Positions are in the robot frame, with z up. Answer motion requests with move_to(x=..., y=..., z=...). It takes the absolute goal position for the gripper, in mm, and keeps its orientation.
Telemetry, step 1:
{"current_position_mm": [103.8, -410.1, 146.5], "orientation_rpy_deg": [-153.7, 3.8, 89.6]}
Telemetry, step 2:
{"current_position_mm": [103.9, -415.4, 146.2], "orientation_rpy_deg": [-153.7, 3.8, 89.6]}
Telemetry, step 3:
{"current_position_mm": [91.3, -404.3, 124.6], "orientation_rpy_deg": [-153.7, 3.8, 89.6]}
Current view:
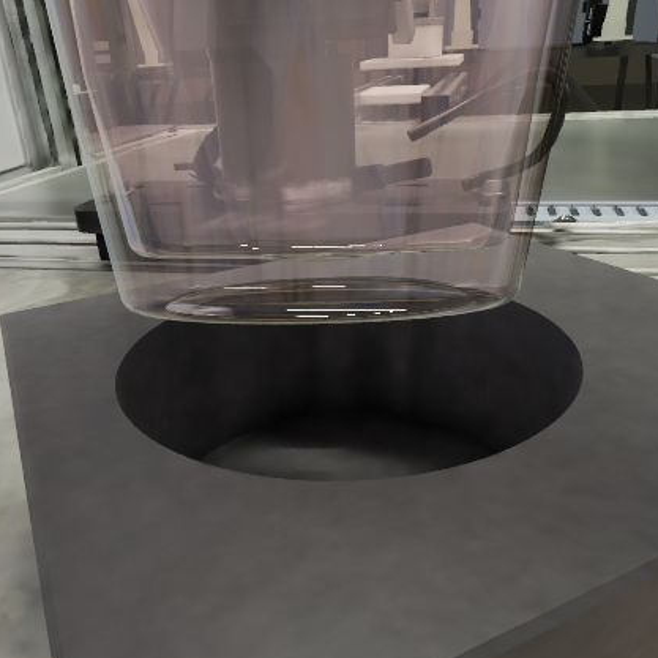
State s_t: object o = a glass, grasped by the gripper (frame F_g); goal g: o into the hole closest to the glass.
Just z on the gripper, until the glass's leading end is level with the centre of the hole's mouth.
move_to(x=91.3, y=-404.3, z=117.0)
